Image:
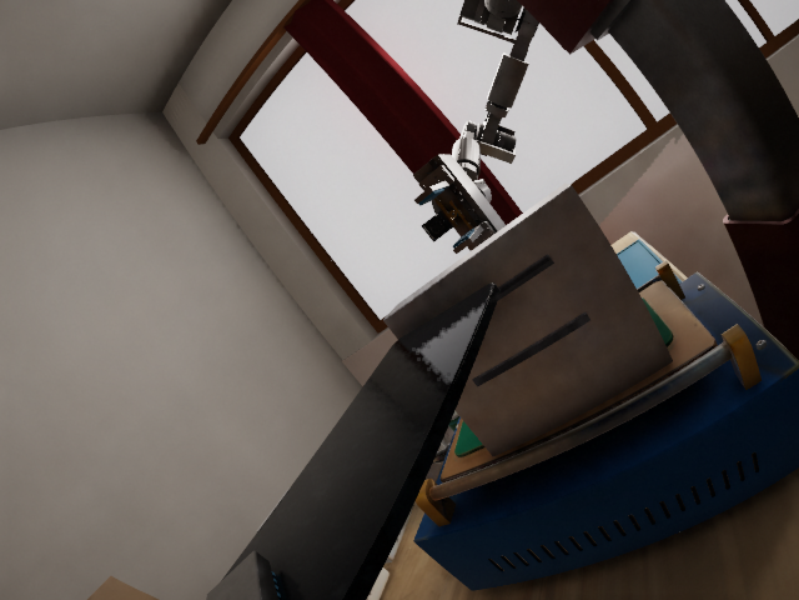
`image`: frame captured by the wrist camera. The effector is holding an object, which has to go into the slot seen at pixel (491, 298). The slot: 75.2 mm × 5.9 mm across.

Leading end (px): [444, 316]
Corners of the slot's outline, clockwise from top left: [433, 330], [547, 253], [553, 263], [439, 338]
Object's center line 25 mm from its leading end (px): [428, 343]
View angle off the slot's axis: 19°
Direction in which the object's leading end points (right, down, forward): [0.38, -0.48, 0.79]
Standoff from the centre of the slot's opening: 8 mm
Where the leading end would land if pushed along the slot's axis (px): [447, 310]
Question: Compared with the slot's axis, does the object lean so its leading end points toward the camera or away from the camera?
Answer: Toward
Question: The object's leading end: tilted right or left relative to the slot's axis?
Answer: Right
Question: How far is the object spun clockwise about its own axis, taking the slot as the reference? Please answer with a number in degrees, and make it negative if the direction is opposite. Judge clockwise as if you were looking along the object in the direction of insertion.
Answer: -1
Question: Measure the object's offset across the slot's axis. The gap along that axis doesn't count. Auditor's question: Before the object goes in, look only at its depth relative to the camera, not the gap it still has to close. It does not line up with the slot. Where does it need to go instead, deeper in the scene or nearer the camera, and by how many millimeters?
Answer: Nearer the camera, 16 mm
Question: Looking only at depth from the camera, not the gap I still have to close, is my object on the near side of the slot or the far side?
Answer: It's on the far side.
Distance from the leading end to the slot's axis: 25 mm
